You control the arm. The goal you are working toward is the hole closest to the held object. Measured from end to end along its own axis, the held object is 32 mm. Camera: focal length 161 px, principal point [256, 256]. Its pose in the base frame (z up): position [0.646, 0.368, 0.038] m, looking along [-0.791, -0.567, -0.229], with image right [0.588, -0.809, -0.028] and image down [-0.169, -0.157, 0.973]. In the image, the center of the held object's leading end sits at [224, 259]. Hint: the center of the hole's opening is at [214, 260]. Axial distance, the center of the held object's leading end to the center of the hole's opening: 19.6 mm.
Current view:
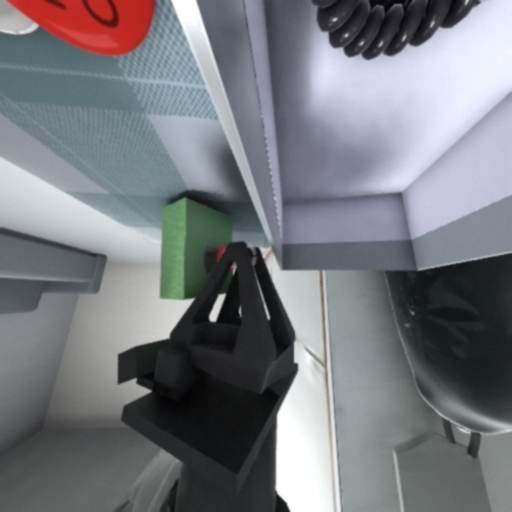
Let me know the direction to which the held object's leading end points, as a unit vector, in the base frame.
[-0.94, 0.35, 0.00]

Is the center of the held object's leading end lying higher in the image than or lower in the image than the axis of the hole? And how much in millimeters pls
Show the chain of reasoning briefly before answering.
Leading end at [224, 259], hole at [214, 260]
Gap along the axis ≈ 19.6 mm
Pushed straight in, it lands at [209, 261]
Its miss has a component of 0.2 px down in the image
Scale that way ≈ 1.06 px/mm
Offset = 0.2 / 1.06 = 0.2 mm
So: Lower, 0.2 mm

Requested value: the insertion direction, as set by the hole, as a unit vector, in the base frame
[-0.94, 0.35, 0.00]

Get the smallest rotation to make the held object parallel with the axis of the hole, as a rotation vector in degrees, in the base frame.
[0, 0, 0]

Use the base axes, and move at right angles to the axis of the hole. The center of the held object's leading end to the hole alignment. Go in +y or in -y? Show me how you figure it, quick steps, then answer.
Move down in the image ≈ -0.2 mm, along [-0.10, -0.26, 0.96]
Move away from the camera ≈ 6.2 mm, along [-0.34, -0.90, -0.28]
y: -0.2 × -0.26 + 6.2 × -0.9 = -5.5 mm
So: -y

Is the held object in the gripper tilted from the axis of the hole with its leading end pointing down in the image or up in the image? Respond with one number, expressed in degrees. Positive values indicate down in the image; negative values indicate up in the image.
0

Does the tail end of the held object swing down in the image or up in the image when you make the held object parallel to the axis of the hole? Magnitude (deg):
0°

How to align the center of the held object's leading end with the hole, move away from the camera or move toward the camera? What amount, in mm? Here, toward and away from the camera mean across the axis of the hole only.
Away, 6.2 mm

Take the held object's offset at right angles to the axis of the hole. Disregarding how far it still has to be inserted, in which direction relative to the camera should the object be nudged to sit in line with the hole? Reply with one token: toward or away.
away
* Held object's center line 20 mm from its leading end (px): [243, 256]
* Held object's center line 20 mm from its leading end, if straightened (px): [243, 256]
